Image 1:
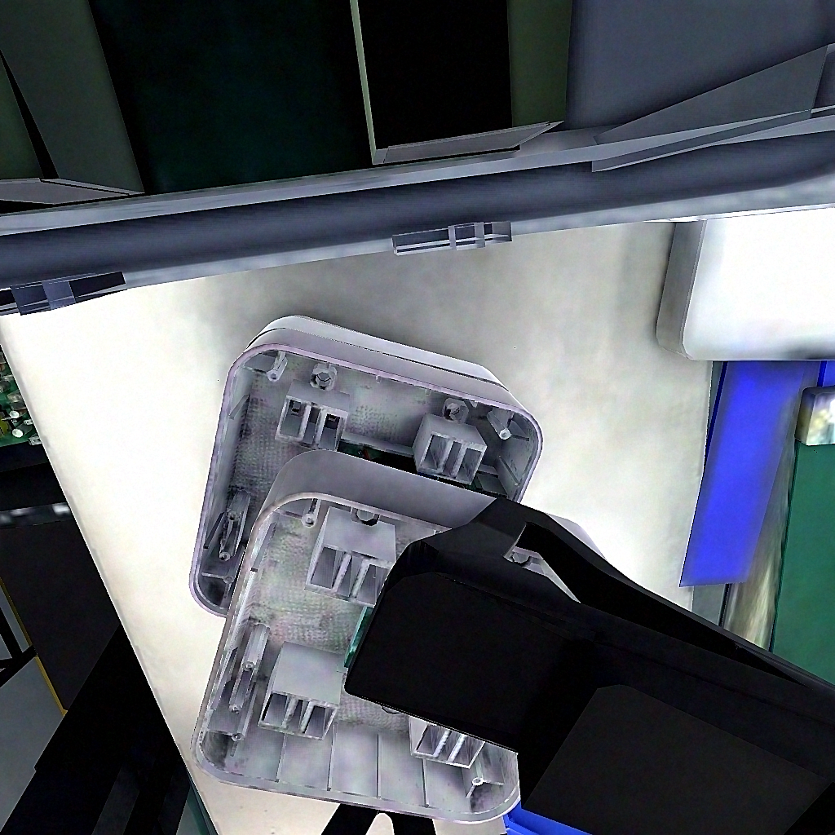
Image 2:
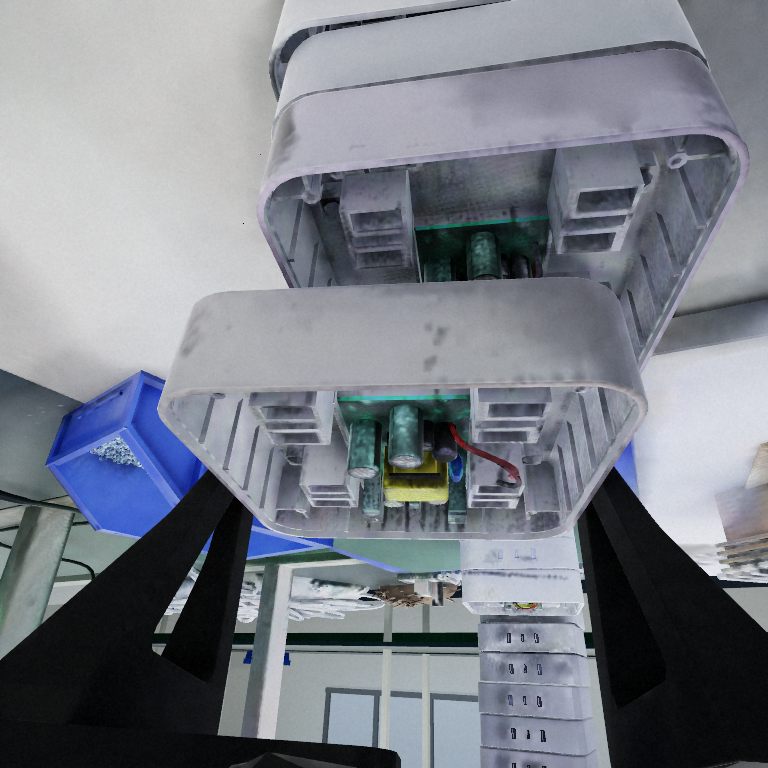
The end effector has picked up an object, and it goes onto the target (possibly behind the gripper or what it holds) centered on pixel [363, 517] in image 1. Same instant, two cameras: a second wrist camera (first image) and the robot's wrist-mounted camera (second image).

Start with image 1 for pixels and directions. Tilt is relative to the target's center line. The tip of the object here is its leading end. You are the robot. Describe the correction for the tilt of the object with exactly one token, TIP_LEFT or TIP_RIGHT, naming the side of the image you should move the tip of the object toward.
TIP_LEFT
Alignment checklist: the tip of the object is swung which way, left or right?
right
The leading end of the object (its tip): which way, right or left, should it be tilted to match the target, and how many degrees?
Left, 3°
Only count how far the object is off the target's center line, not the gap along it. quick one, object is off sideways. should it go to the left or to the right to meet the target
to the left
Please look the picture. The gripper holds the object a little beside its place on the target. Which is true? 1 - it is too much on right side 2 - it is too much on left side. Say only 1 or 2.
1
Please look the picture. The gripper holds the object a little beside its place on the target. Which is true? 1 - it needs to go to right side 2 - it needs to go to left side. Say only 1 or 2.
2
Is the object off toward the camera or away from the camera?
away from the camera
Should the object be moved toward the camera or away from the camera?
toward the camera
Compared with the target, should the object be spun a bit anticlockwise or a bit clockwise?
anticlockwise
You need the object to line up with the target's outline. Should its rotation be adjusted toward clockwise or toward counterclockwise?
It should be adjusted toward counterclockwise.
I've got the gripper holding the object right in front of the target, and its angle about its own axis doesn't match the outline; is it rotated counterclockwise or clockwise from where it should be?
It's rotated 3° clockwise from where it should be.
